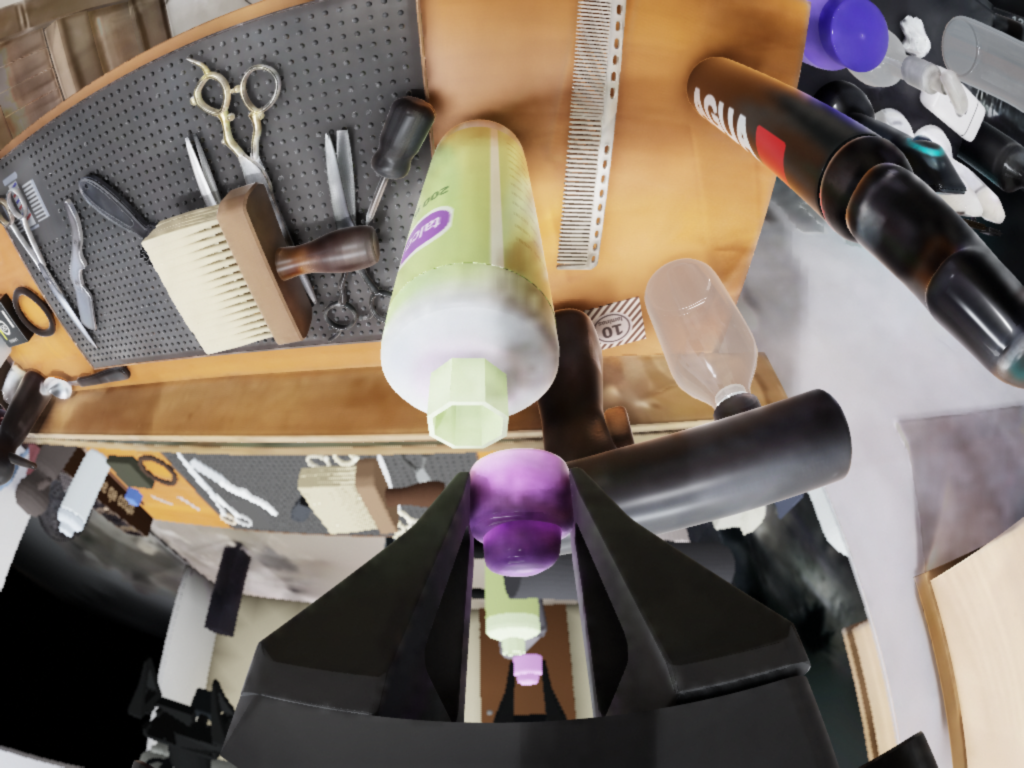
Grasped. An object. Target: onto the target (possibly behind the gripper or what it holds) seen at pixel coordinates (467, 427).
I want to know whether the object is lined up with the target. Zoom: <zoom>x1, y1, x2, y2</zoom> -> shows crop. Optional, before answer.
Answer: <zoom>340, 310, 630, 600</zoom>
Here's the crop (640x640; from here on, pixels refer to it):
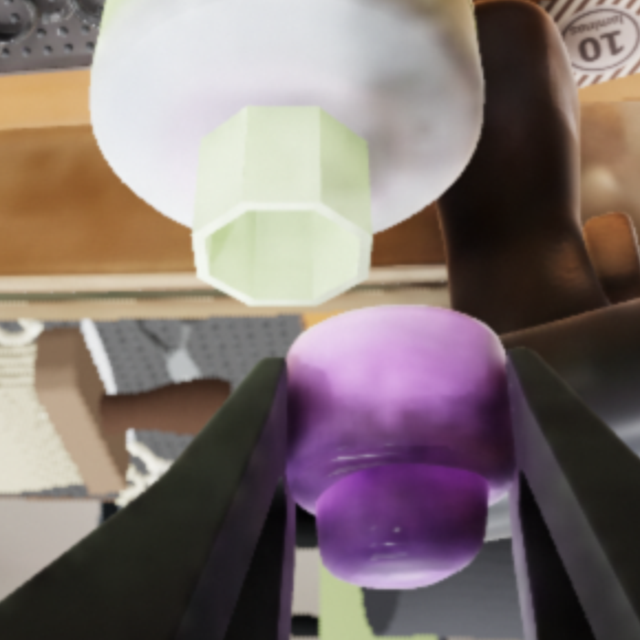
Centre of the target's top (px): [282, 258]
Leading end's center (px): [395, 358]
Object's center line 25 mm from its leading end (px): [405, 549]
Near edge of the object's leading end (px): [399, 299]
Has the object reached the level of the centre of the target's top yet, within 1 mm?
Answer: No
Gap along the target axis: 6.4 mm
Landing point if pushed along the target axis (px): [392, 315]
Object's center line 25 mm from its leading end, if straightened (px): [405, 547]
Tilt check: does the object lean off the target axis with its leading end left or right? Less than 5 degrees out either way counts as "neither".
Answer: neither
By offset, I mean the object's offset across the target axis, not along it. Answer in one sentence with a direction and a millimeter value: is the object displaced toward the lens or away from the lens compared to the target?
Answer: It is displaced 13.1 mm away from the lens.
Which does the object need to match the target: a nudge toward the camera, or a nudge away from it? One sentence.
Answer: It needs a nudge toward the camera.
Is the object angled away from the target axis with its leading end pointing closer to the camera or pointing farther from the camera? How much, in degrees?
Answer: Closer, 1 degree
